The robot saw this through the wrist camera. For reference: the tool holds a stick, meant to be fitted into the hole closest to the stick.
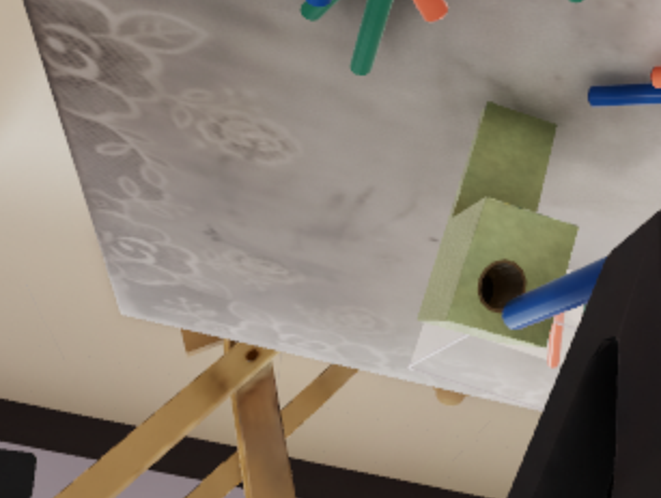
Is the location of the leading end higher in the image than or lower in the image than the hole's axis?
Lower
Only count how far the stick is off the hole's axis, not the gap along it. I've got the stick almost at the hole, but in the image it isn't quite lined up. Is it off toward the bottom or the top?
bottom
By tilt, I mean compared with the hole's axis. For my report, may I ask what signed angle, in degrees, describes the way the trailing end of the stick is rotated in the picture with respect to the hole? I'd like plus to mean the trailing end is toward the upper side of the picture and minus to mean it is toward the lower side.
+8°
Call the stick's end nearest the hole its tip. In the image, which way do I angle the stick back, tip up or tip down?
Tip up
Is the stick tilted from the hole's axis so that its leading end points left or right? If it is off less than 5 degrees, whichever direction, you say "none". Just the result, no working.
Left
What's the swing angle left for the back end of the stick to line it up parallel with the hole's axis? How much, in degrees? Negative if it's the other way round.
8
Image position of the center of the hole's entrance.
(502, 286)
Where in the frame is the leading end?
(515, 314)
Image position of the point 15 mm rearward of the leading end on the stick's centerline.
(552, 298)
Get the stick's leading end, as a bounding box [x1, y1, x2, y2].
[501, 298, 528, 330]
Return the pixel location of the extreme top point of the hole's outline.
(504, 263)
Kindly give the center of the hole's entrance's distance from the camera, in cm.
15.9 cm
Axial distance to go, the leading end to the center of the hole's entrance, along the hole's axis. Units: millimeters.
Hard to tell from nearly end-on: about 4 to 20 mm. A look from the side would help.
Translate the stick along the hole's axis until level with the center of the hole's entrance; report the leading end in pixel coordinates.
(506, 314)
